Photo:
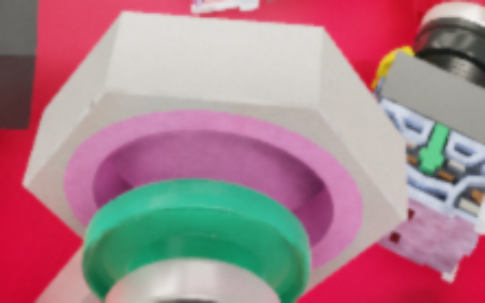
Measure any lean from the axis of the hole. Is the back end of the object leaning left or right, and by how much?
Right, 4°
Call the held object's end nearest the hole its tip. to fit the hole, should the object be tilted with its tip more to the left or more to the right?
right
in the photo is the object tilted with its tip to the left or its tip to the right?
left
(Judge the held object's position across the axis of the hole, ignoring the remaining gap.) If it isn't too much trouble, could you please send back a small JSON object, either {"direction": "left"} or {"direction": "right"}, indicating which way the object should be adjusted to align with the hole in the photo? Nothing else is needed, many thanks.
{"direction": "right"}
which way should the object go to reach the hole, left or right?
right
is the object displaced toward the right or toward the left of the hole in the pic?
toward the left
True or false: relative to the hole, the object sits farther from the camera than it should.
True
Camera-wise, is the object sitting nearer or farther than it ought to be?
farther
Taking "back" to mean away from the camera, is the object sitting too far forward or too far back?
too far back
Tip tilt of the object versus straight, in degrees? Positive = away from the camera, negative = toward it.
+2°
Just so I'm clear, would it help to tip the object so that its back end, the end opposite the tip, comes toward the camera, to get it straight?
No
